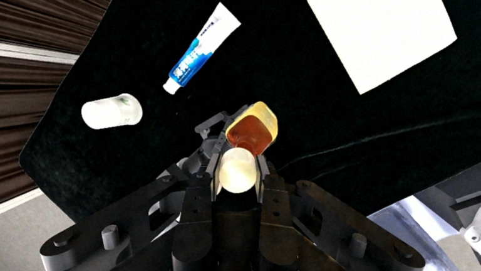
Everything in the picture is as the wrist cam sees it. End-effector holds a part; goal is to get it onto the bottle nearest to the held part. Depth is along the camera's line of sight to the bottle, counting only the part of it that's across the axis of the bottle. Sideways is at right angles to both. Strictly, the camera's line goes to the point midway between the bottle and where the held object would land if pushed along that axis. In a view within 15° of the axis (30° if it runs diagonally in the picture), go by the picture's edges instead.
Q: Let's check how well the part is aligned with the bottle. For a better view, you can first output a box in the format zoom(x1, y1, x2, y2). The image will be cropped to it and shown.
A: zoom(180, 110, 280, 210)
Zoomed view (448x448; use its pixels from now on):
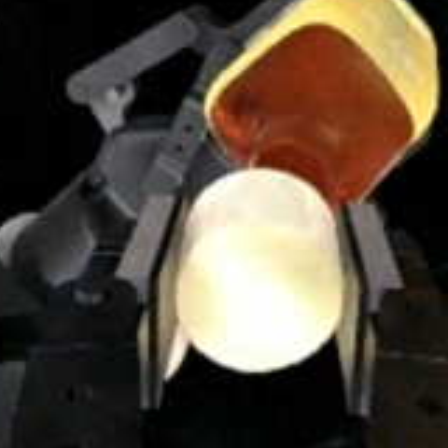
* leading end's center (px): [262, 238]
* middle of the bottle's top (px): [286, 186]
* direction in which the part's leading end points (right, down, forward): [0.00, -0.28, 0.96]
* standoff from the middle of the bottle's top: 31.1 mm
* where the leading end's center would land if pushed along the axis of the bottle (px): [286, 185]

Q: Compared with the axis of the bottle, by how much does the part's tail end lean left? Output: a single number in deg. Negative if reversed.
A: -9

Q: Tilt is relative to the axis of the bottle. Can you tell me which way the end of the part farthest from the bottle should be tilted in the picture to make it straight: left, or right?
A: Left
